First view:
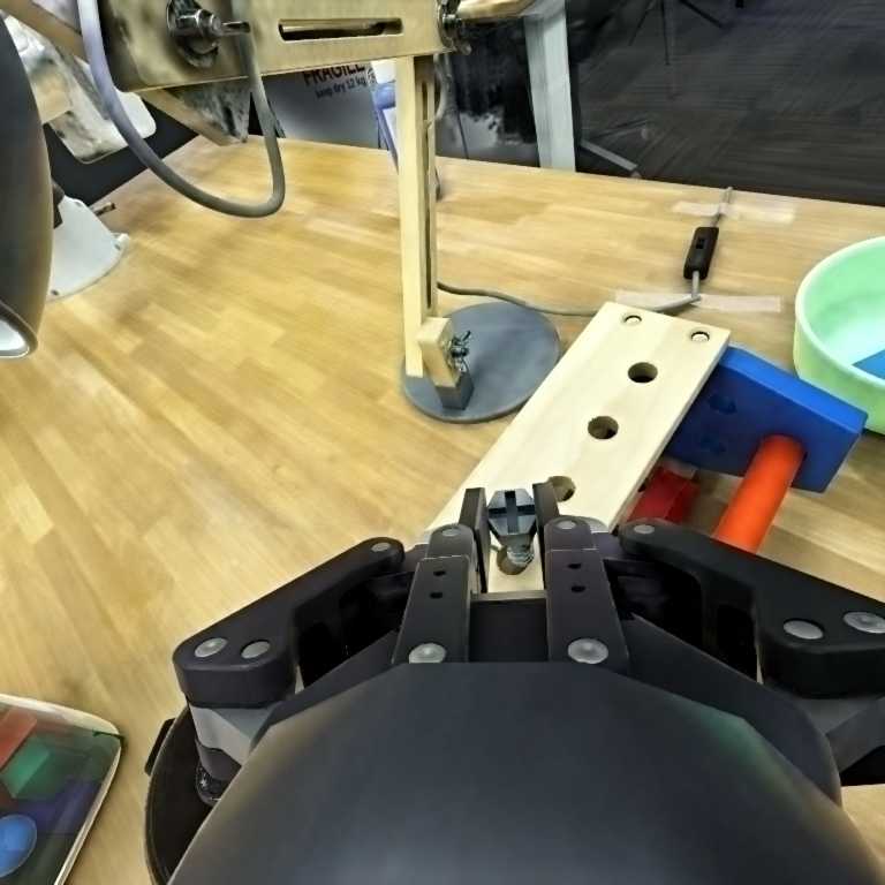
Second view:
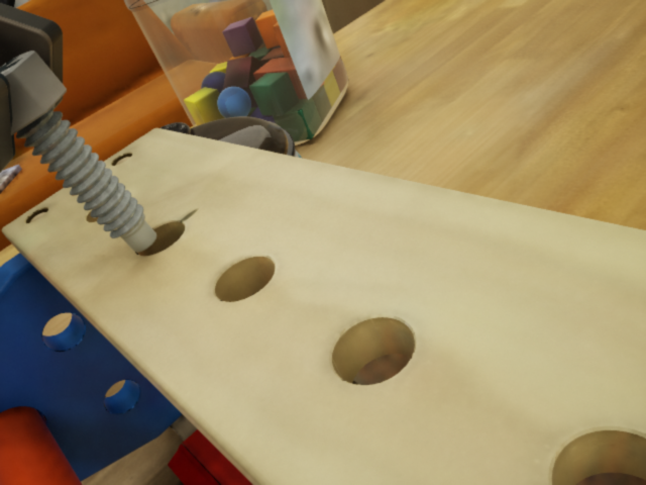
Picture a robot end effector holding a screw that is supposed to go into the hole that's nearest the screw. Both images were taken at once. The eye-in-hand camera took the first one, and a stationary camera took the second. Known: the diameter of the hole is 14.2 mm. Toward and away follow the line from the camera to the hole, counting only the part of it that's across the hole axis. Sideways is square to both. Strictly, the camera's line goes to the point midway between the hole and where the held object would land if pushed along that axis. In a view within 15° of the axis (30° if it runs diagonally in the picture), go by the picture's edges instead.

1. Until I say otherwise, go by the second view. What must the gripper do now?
Swing the screw's top 7 deg right, pivoting on its leading end. Shift the screw 4 mm right and 3 mm away from the camera. Then guide it straight in.
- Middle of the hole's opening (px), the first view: [512, 558]
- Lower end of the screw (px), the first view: [522, 558]
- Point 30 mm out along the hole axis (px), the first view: [500, 527]
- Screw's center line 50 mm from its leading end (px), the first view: [512, 513]
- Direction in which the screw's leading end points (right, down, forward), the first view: [0.20, 0.51, 0.84]
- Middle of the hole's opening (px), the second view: [160, 237]
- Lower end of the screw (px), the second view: [146, 243]
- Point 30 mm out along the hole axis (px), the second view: [97, 142]
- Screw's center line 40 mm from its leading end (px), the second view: [33, 118]
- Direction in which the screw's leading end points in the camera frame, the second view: [0.44, 0.69, 0.57]
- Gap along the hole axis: 2 mm
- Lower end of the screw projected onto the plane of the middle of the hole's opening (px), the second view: [150, 248]
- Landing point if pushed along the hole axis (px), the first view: [523, 560]
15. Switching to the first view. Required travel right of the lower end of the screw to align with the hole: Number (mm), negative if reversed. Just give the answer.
-4
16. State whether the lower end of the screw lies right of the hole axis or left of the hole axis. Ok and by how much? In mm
Right, 4 mm
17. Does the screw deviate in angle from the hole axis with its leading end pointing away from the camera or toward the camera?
Away
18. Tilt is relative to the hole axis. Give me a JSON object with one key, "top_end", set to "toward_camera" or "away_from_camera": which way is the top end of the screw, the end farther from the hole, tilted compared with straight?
{"top_end": "toward_camera"}
